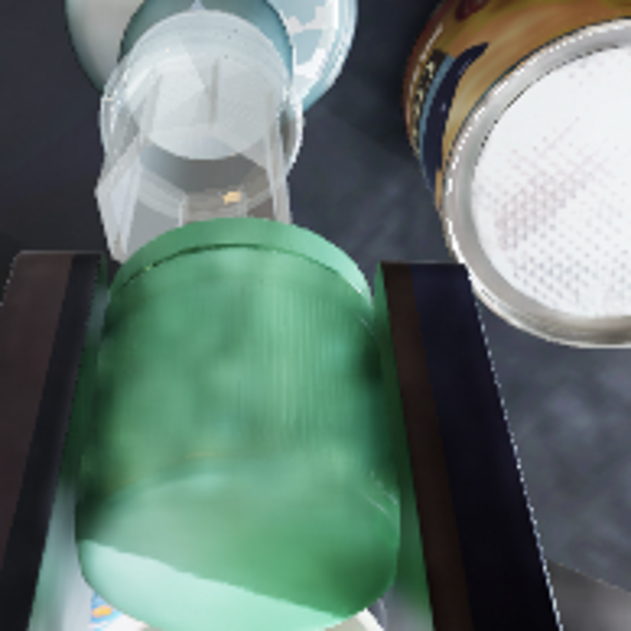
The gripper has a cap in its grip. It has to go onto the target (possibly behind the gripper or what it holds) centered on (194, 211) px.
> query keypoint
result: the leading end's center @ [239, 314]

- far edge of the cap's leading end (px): [234, 399]
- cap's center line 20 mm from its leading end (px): [238, 526]
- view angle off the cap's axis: 48.8 degrees
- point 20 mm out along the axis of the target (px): [183, 337]

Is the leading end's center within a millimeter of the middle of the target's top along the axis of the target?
no
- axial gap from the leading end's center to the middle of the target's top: 11 mm
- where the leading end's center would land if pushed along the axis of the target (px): [238, 249]
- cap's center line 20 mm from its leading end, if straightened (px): [240, 487]
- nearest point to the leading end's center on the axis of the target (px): [189, 273]

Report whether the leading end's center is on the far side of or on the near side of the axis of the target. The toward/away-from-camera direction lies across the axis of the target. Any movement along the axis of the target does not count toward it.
far side

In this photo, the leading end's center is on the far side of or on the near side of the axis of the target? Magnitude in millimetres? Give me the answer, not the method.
far side, 4 mm

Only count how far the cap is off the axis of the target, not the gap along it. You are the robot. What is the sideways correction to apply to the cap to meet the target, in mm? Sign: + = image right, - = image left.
-5 mm

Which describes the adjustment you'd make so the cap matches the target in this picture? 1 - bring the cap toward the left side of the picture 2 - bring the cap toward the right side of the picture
1

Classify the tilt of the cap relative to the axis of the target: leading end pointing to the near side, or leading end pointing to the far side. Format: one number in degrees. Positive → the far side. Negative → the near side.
-12.1

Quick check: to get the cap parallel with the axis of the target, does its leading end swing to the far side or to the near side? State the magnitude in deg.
far side, 12.1 degrees
